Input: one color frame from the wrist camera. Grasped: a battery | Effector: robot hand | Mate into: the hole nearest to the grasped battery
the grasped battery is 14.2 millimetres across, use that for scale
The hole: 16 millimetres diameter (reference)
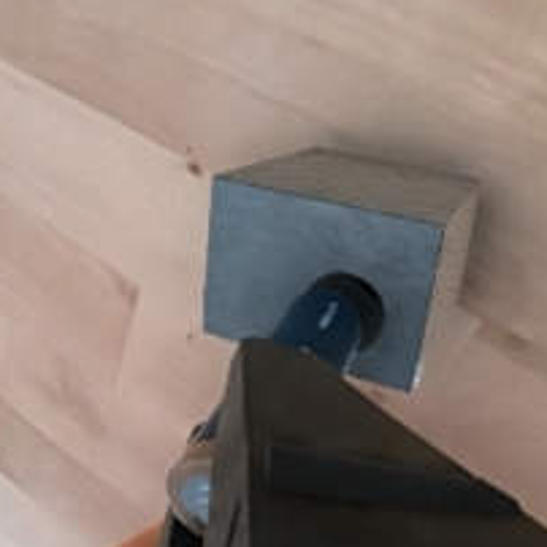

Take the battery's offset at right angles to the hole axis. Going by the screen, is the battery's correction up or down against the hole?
The correction is up on the screen.

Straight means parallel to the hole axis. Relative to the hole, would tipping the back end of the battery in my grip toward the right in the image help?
No

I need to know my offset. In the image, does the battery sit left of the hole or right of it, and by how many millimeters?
Left of it, 2 mm

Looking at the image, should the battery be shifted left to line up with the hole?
No
